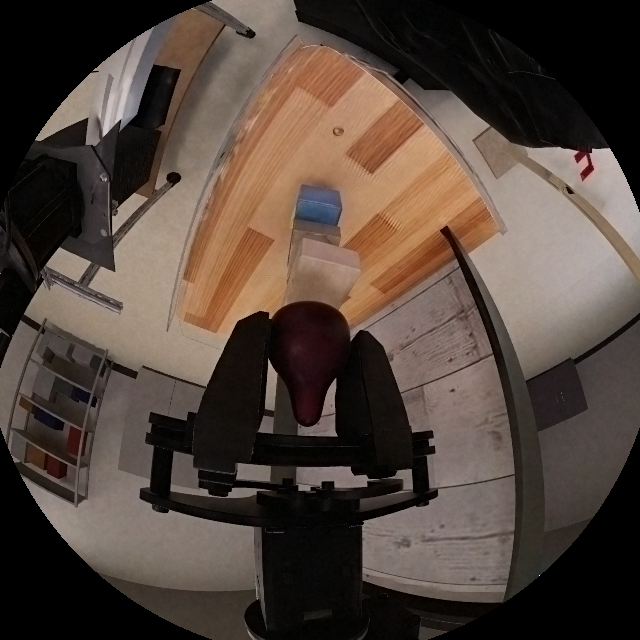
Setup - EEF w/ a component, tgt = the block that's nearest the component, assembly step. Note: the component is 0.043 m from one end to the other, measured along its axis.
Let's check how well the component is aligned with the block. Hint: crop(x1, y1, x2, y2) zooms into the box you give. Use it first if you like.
crop(130, 90, 510, 470)
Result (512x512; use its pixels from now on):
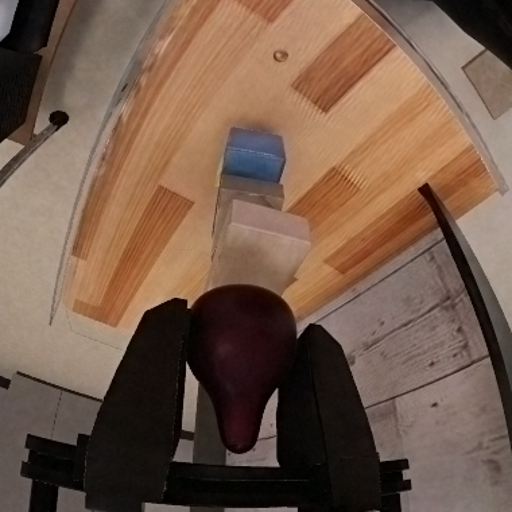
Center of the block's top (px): [246, 292]
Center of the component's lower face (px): [241, 306]
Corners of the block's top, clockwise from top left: [229, 224], [314, 246], [257, 336], [197, 326]
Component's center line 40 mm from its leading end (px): [238, 440]
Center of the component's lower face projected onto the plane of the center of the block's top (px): [243, 260]
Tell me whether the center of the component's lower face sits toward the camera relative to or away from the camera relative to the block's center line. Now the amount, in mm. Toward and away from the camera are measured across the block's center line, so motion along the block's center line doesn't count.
Toward, 17.6 mm
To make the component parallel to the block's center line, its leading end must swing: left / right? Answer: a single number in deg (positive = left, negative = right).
-1
